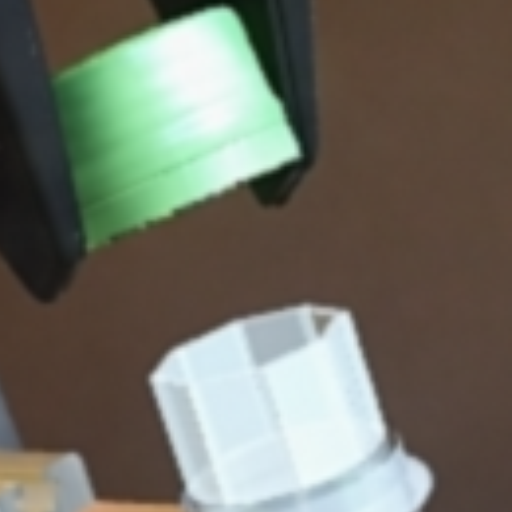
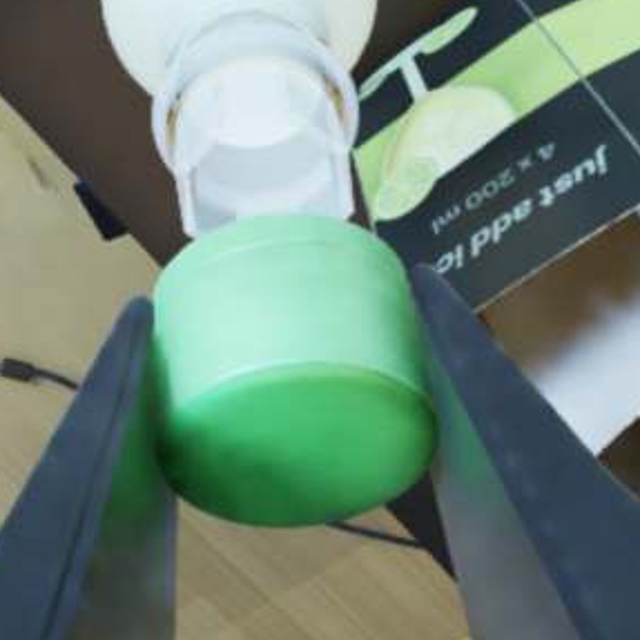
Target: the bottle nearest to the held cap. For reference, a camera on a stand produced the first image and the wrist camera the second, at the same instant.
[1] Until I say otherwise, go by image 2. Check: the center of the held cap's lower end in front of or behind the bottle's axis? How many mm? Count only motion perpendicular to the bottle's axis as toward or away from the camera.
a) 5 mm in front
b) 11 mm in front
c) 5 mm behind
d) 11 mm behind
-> c
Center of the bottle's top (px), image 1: [249, 344]
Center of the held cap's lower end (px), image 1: [183, 208]
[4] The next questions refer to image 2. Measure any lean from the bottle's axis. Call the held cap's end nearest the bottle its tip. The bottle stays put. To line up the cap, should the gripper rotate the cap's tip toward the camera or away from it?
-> Rotate the tip 14° away from the camera.
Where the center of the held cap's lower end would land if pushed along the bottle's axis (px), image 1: [226, 340]
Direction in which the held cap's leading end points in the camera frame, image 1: [0.40, 0.92, 0.02]
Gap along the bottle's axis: 14 mm
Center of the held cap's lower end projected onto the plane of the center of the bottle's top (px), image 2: [270, 226]
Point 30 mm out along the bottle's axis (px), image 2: [288, 373]
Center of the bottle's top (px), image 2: [265, 191]
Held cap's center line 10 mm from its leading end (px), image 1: [142, 115]
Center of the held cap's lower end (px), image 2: [280, 303]
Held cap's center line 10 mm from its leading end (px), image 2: [291, 390]
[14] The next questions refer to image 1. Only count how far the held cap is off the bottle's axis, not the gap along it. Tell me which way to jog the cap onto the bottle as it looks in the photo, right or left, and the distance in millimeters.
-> Right, 2 millimeters
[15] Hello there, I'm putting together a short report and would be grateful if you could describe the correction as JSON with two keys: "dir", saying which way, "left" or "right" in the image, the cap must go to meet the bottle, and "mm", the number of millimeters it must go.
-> {"dir": "right", "mm": 2}
